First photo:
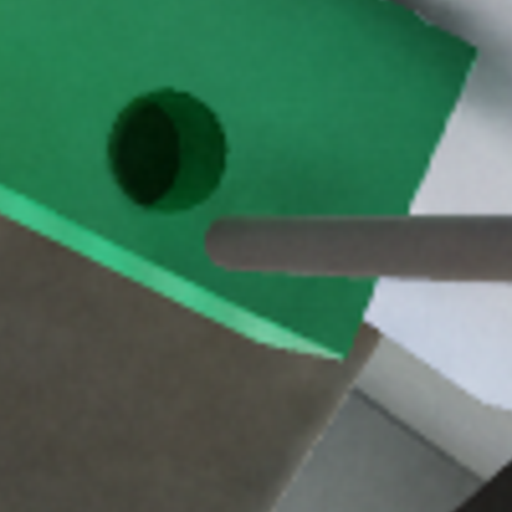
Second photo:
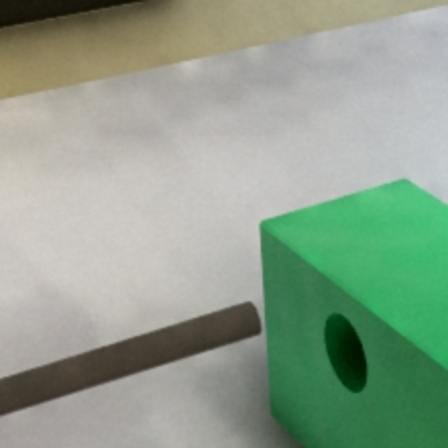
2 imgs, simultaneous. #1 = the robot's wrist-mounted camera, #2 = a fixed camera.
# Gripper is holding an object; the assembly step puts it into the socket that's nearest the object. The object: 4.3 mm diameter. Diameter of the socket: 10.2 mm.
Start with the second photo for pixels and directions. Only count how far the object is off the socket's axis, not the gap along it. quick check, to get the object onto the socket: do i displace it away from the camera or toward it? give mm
toward the camera, 1 mm
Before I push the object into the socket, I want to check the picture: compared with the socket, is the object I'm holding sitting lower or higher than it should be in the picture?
higher
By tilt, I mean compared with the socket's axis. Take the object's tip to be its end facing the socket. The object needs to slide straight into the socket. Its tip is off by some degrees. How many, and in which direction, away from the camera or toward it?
6 degrees, toward the camera.
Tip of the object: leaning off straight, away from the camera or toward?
Toward
